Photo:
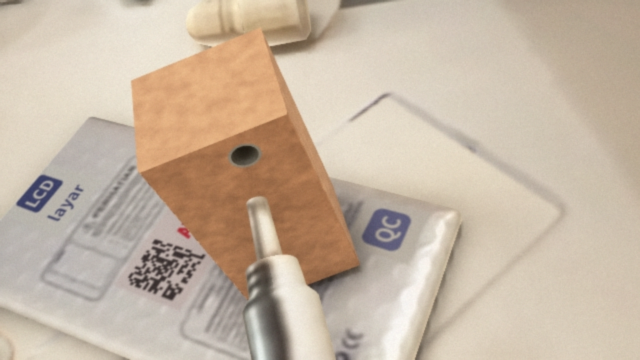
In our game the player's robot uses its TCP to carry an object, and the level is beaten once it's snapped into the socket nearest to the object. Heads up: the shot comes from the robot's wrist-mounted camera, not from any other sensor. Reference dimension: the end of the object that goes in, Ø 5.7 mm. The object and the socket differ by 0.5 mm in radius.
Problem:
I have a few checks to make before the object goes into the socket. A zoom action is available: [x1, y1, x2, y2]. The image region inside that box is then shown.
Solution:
[140, 120, 360, 340]
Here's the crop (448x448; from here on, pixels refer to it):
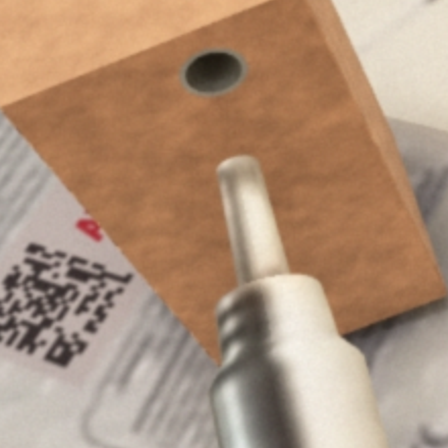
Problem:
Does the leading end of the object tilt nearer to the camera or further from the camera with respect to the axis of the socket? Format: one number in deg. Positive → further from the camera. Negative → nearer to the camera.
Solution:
-11
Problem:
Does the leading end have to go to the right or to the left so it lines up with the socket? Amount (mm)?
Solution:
Left, 0.3 mm
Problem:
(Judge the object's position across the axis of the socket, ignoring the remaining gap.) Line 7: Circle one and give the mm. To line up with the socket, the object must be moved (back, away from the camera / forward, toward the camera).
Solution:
Forward, toward the camera, 4.4 mm
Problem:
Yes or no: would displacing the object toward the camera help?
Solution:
Yes
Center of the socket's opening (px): (213, 72)
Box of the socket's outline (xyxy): [185, 52, 241, 92]
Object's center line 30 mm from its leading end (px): (294, 411)
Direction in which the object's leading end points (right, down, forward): [-0.25, -0.84, 0.49]
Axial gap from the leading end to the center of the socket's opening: 11.4 mm
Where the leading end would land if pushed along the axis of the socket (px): (221, 96)
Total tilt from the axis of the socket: 11°
